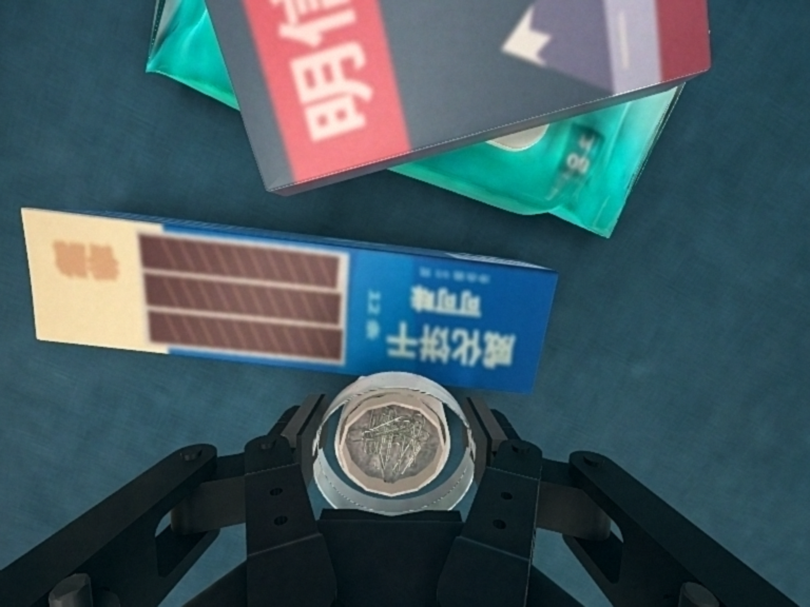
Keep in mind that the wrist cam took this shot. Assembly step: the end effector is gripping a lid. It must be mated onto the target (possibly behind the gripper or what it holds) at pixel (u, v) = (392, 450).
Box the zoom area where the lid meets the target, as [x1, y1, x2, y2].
[250, 240, 560, 550]
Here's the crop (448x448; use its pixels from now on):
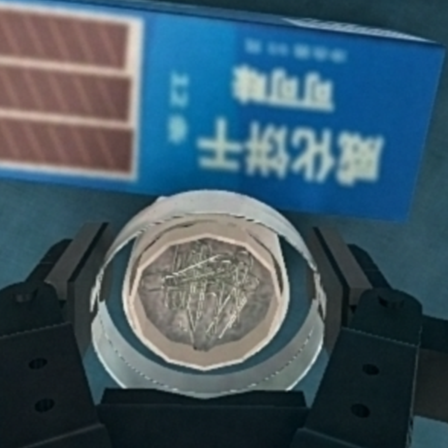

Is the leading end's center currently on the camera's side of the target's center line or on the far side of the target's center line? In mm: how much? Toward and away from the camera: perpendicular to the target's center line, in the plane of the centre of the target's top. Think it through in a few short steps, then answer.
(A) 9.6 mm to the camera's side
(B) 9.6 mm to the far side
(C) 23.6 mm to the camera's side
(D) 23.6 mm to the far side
Leading end at (208, 287), target at (206, 304)
Gap along the axis ≈ 26.7 mm
Pushed straight on, it lands at (209, 238)
Its miss has a component of 65.7 px towards the camera
Scale that way ≈ 2.78 px/mm
Offset = 65.7 / 2.78 = 23.6 mm
So: C

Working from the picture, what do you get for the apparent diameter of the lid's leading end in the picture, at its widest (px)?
212

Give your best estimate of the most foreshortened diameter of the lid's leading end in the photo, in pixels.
184

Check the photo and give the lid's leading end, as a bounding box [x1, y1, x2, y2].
[102, 189, 314, 375]

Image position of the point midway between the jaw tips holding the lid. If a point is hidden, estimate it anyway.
(210, 260)

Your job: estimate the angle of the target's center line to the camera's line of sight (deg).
35

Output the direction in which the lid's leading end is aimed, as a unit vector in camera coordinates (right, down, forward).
[-0.02, -0.25, 0.97]

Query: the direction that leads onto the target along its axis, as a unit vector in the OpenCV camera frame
[-0.03, -0.22, 0.98]

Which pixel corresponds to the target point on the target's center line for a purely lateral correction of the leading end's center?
(205, 363)

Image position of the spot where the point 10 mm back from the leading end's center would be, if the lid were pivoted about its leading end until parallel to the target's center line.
(208, 310)
